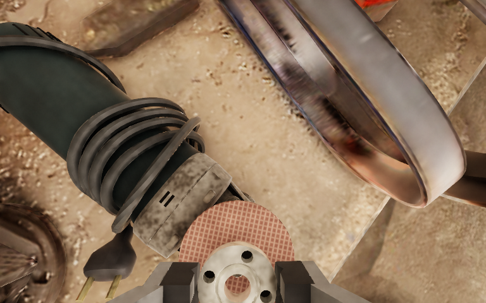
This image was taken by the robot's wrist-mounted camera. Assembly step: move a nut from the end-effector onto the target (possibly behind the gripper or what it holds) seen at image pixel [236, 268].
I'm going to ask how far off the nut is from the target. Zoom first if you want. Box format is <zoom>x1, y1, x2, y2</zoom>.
<zoom>190, 173, 320, 303</zoom>
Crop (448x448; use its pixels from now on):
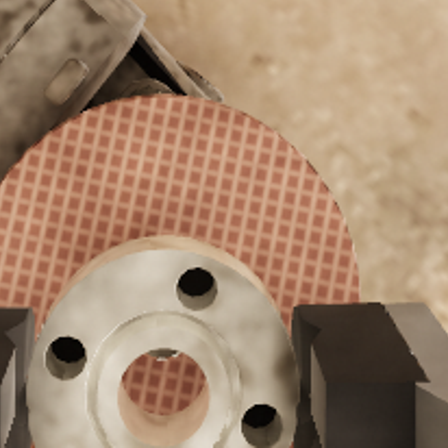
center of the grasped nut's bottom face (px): [163, 369]
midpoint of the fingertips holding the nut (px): [163, 360]
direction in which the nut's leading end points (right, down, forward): [-0.02, 0.10, 0.99]
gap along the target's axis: 20.6 mm
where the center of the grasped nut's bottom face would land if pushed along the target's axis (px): [163, 300]
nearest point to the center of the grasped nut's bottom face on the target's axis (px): [161, 406]
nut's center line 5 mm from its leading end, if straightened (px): [163, 391]
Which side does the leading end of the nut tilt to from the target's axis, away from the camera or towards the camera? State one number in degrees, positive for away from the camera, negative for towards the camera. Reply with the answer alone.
-1
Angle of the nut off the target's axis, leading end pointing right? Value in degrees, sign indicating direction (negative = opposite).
0
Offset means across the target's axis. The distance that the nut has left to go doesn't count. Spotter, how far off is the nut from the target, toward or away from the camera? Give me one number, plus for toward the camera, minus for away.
+4.0 mm
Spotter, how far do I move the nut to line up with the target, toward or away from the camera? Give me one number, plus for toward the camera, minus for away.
-4.0 mm
